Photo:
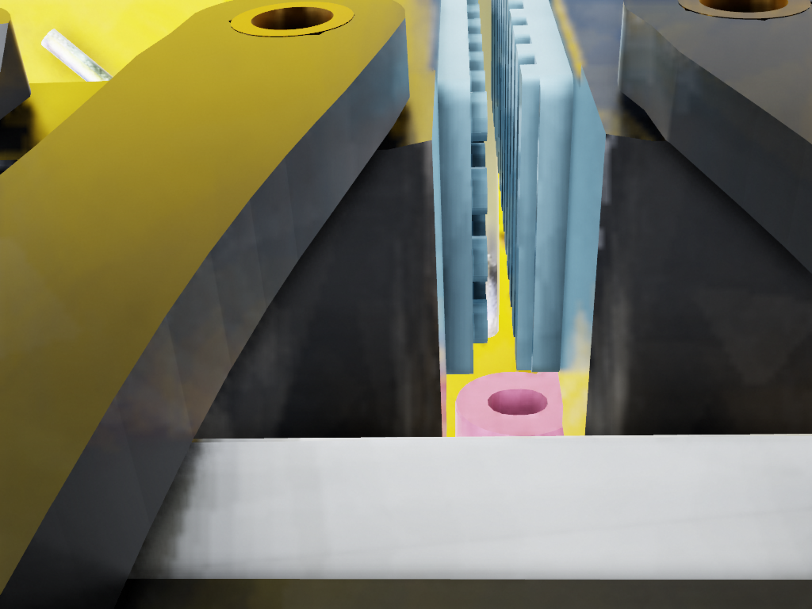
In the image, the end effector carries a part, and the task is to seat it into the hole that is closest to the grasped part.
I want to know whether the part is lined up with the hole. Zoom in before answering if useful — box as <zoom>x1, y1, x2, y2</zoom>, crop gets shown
<zoom>330, 60, 800, 530</zoom>
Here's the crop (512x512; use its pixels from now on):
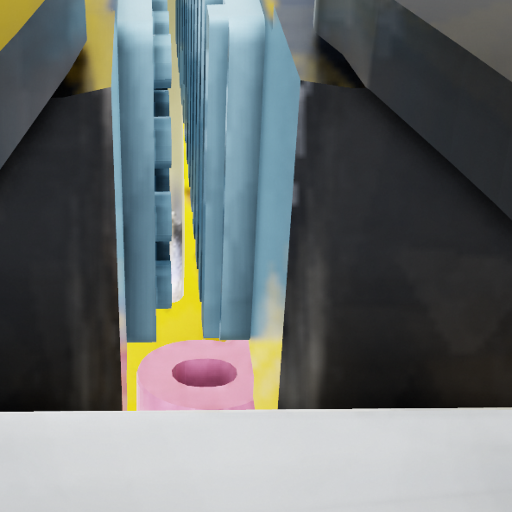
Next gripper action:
Tilt the part's back end 7° away from the camera, pivoting on its leading end. Shift the part 4.8 mm right and 3.3 mm away from the camera. Then push it straight in.
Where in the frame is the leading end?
[170, 296]
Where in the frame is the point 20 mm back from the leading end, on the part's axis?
[172, 162]
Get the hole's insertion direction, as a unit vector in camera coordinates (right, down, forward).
[0.03, 0.90, 0.43]
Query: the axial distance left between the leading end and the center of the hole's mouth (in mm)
13.5 mm
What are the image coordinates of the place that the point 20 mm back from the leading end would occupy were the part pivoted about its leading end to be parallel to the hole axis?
[172, 153]
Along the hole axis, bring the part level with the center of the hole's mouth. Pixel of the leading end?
[169, 383]
